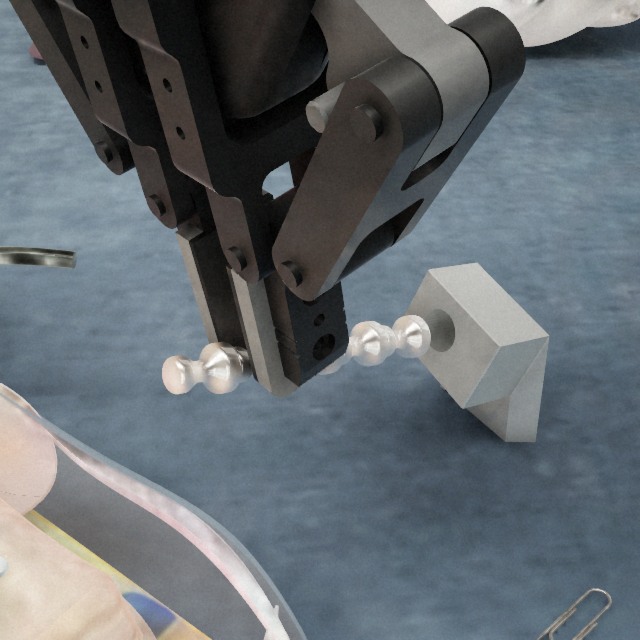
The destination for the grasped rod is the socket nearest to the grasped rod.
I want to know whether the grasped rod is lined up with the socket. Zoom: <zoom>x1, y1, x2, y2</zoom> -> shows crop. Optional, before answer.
<zoom>340, 250, 520, 430</zoom>
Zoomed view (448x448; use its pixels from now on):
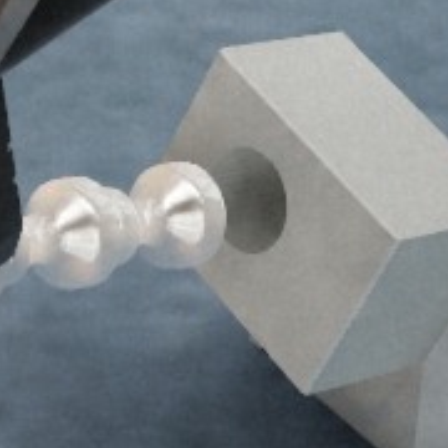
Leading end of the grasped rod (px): [189, 213]
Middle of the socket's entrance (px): [247, 200]
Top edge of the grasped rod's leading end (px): [180, 161]
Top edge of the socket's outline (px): [236, 147]
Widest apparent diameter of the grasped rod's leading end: 106 px
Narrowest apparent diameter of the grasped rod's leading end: 78 px
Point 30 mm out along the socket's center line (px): [49, 239]
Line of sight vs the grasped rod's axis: 42 degrees
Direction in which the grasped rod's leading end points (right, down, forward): [0.73, -0.10, 0.67]
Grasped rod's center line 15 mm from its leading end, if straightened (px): [88, 233]
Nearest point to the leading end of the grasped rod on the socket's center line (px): [167, 216]
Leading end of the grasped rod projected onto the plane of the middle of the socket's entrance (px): [269, 197]
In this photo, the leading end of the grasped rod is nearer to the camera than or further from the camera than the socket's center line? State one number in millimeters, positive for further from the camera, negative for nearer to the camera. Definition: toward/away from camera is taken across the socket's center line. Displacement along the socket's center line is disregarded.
-3.6
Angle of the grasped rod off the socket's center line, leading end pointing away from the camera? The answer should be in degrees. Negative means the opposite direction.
4
